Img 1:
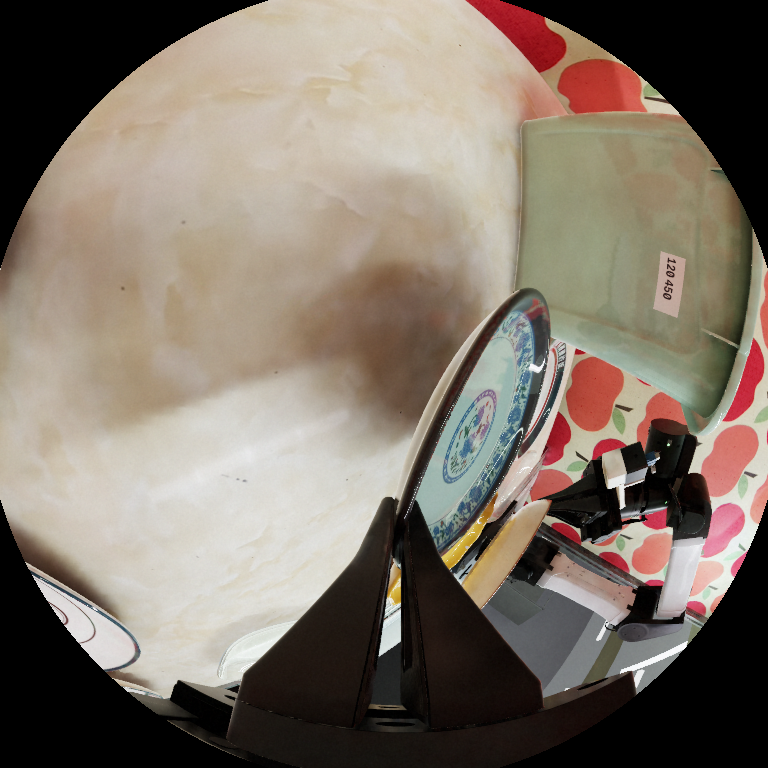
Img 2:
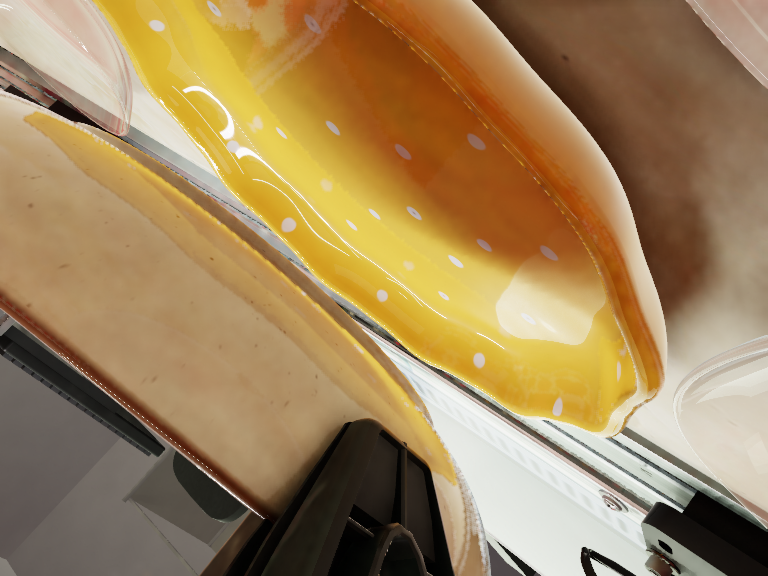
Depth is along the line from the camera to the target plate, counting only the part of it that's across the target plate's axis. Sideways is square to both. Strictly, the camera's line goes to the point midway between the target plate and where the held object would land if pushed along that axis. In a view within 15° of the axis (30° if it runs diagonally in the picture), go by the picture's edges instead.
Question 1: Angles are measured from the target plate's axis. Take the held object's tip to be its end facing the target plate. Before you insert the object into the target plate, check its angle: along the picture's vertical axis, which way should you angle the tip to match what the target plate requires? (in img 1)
Up
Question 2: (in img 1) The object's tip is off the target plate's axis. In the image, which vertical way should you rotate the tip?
Up
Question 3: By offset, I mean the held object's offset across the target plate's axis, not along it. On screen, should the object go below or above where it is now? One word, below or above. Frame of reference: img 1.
below
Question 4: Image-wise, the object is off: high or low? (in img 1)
High
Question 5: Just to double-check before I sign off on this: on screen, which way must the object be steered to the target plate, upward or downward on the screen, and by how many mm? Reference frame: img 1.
Downward, 28 mm
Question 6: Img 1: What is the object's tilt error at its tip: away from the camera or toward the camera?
The tip is off by 1.6° toward the camera.
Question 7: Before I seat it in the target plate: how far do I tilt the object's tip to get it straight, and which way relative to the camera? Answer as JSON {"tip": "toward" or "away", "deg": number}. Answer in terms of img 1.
{"tip": "away", "deg": 1.6}
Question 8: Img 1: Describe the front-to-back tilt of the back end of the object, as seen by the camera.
Leaning away from the camera
